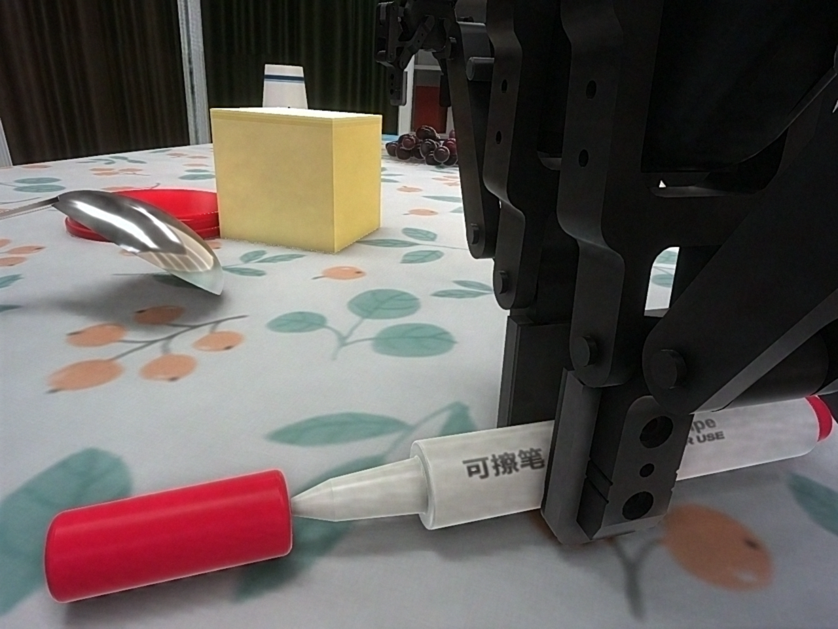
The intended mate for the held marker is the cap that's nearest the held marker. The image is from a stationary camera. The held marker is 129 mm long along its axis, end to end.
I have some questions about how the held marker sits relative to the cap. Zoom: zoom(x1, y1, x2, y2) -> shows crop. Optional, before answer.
zoom(270, 420, 470, 620)
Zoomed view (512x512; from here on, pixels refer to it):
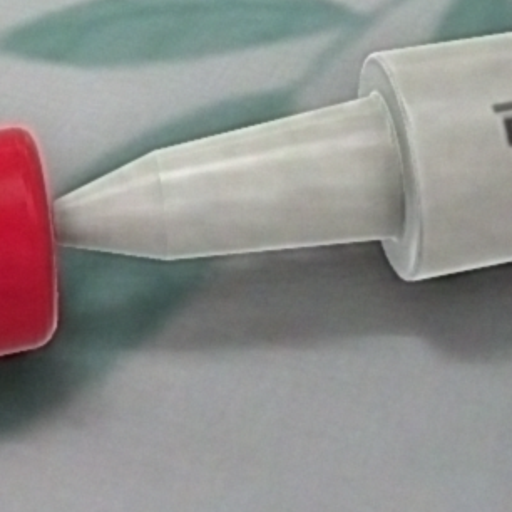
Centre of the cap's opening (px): (43, 230)
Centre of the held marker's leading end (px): (52, 223)
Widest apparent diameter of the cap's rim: 186 px
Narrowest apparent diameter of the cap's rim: 15 px
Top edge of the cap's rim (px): (32, 139)
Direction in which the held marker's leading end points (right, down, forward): [-0.96, 0.09, -0.26]
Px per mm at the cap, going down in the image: 14.1
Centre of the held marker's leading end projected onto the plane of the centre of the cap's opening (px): (42, 225)
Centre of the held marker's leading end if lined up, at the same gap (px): (53, 228)
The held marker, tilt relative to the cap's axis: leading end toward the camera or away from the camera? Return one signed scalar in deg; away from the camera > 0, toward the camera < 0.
+5
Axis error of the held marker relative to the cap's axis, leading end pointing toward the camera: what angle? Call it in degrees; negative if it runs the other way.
-5
